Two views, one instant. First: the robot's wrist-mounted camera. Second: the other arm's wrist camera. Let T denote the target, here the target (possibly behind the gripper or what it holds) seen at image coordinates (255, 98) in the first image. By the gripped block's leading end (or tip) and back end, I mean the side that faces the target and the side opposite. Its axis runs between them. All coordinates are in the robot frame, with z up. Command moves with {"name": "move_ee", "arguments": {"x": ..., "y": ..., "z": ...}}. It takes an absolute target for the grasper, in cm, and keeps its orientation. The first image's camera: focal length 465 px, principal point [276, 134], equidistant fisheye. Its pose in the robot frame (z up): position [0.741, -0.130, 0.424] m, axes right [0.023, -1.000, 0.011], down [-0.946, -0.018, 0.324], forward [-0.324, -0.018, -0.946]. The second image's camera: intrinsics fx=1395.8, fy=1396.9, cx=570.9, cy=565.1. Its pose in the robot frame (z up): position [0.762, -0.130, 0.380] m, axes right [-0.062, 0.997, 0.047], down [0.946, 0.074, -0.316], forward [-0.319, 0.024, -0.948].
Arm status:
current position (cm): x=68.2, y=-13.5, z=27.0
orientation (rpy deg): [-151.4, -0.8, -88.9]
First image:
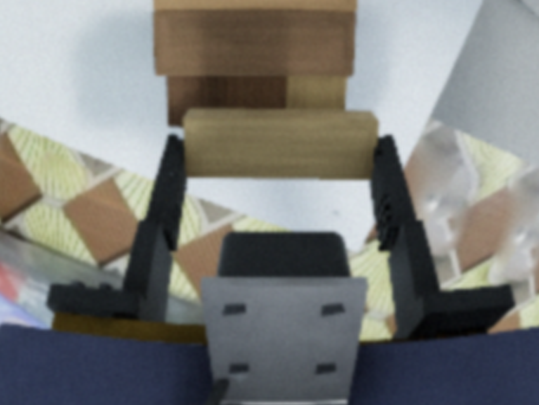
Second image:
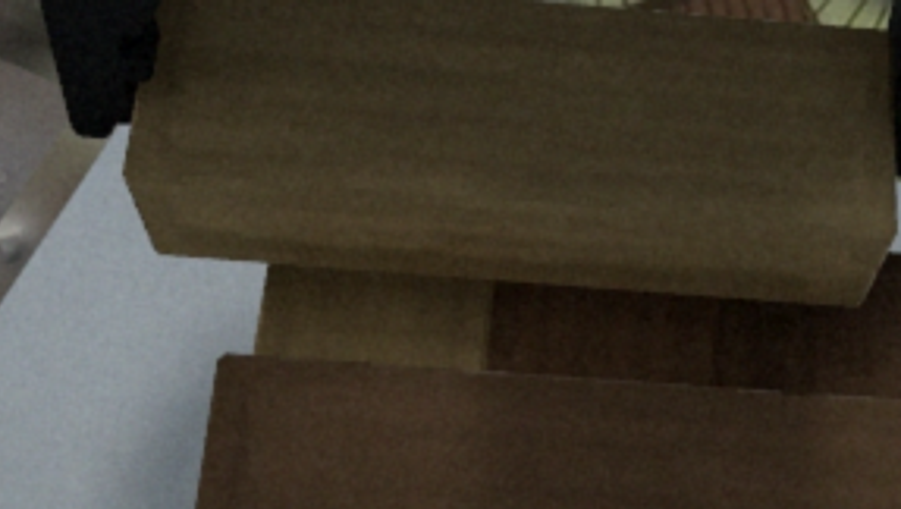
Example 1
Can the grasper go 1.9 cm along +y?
{"name": "move_ee", "arguments": {"x": 68.2, "y": -11.6, "z": 27.0}}

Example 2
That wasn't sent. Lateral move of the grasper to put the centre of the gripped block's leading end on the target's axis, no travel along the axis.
{"name": "move_ee", "arguments": {"x": 69.6, "y": -12.6, "z": 27.0}}

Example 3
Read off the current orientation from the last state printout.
[-151.4, -0.8, -88.9]
